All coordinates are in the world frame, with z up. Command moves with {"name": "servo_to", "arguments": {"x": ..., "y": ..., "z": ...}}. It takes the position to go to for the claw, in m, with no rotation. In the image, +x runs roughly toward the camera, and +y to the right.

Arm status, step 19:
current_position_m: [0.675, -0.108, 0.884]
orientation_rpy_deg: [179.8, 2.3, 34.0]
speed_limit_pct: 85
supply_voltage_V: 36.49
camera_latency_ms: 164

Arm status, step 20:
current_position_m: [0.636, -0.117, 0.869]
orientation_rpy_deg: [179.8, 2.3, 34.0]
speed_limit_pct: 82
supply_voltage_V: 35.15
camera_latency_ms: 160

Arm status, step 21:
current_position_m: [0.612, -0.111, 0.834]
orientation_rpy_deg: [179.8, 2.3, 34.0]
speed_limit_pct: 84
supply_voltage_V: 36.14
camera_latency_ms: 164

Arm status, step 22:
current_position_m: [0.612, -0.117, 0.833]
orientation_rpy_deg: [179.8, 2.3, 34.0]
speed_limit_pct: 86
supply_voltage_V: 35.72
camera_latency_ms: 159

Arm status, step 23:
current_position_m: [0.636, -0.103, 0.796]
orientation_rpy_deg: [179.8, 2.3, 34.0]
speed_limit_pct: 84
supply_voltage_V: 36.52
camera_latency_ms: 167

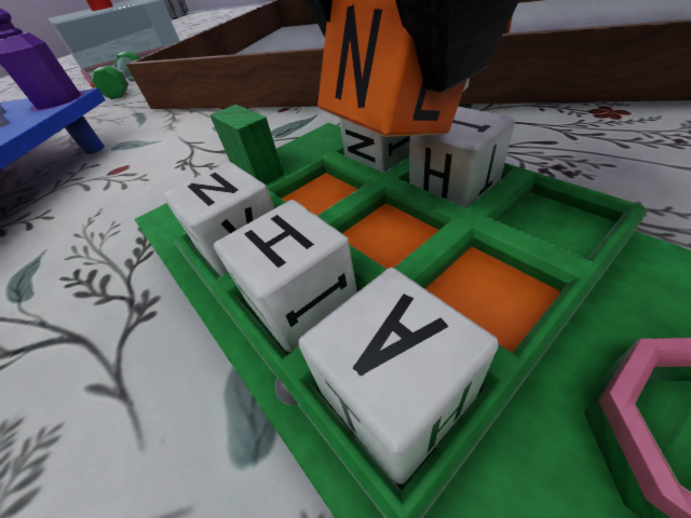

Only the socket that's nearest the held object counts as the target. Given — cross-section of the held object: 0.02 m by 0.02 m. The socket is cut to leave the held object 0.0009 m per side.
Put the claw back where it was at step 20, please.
{"name": "servo_to", "arguments": {"x": 0.636, "y": -0.117, "z": 0.869}}
